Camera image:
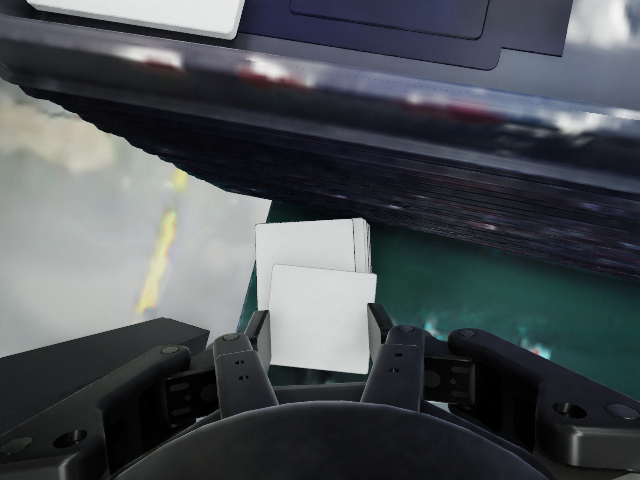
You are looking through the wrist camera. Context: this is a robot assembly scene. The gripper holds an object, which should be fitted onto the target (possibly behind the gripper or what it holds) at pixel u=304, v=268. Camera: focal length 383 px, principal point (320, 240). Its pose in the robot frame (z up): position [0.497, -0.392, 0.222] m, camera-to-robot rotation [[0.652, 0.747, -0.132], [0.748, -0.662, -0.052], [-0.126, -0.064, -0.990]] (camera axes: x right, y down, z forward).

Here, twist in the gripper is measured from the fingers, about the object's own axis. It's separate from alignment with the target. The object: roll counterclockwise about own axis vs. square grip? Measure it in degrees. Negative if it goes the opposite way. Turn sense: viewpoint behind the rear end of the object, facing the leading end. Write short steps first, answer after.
Across its leading end, its midline runs from (267, 312) to (372, 323)
Square in the fingers, that would run from (267, 320) to (372, 315)
So it's rolled about 9° clockwise
Answer: -9
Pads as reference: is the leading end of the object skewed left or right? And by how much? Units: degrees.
Can't tell exactly from this view: probably between 13 degrees left and 33 degrees right. I'd look again from closer, or from another side.
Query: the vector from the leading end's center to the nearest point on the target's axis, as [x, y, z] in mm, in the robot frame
[-22.1, 9.0, 0.0]
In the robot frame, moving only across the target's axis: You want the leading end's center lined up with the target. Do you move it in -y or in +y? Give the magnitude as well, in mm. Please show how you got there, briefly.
Move right ≈ -7.7 mm, along [0.66, 0.75, 0.00]
Move down in the image ≈ -22.5 mm, along [0.75, -0.66, 0.00]
y: -7.7 × 0.75 + -22.5 × -0.66 = 9.1 mm
Answer: +y, 9.1 mm
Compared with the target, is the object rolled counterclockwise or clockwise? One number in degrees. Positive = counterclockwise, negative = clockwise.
-8
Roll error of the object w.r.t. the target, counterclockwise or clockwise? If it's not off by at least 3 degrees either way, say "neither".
clockwise
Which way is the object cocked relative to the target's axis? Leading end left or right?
left
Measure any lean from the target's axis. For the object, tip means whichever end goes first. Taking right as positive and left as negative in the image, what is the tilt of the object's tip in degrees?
-7°
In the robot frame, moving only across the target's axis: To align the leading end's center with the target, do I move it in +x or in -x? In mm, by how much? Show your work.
Move right ≈ -7.7 mm, along [0.66, 0.75, 0.00]
Move down in the image ≈ -22.5 mm, along [0.75, -0.66, 0.00]
x: -7.7 × 0.66 + -22.5 × 0.75 = -22.0 mm
Answer: -x, 22.0 mm
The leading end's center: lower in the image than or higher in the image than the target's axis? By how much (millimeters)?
lower, 22.5 mm
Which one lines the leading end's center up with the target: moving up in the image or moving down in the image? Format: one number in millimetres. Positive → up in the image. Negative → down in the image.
22.5
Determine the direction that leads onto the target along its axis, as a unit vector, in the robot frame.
[0.00, 0.00, -1.00]
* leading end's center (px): (319, 317)
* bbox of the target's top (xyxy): [254, 217, 358, 318]
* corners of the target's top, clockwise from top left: (254, 223), (353, 217), (358, 315), (257, 318)
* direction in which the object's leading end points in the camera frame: [0.00, 0.05, 1.00]
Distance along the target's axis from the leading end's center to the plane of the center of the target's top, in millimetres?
Unclear when looking along the axis: roughly 2 to 21 mm. A side view would help.
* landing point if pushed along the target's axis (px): (321, 316)
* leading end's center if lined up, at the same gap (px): (303, 268)
